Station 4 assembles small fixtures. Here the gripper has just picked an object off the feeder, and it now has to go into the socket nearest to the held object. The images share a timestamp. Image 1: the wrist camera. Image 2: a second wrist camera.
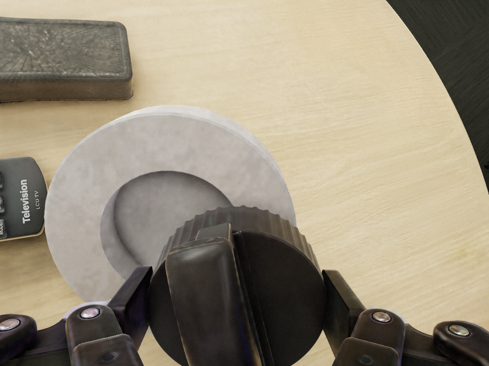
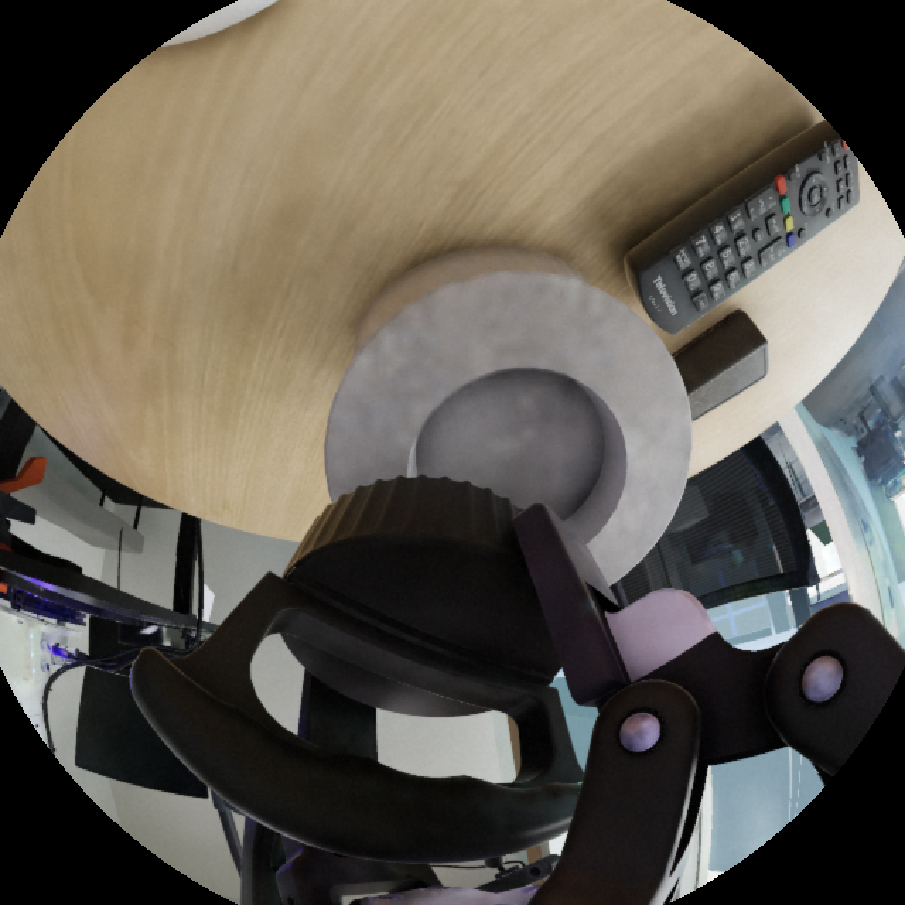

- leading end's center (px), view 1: (237, 279)
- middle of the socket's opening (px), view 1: (171, 238)
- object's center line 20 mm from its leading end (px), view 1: (237, 310)
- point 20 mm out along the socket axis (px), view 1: (163, 260)
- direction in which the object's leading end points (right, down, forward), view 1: [-0.02, -0.33, 0.94]
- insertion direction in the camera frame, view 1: [-0.01, -0.33, 0.94]
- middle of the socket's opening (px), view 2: (522, 483)
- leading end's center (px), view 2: (427, 591)
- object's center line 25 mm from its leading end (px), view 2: (418, 669)
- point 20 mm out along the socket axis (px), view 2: (534, 518)
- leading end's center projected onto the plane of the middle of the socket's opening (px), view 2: (434, 534)
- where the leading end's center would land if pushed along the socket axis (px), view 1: (237, 247)
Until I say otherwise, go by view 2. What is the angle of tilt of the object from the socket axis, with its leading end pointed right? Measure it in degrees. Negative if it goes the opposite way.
0
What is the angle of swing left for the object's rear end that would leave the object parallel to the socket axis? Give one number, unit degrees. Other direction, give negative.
0
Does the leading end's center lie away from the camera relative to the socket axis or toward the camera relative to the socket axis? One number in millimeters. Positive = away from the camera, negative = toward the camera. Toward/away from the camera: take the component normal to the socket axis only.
16.3
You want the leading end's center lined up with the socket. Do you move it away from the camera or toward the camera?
toward
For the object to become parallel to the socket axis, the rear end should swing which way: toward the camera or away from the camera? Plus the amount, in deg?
0°
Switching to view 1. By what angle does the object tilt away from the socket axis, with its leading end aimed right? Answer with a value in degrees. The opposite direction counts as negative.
0
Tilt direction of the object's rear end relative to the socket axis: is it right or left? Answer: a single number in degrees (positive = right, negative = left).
0
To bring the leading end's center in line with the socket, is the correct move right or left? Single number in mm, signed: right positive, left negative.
-32.8
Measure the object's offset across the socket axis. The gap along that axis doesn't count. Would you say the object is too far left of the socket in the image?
No
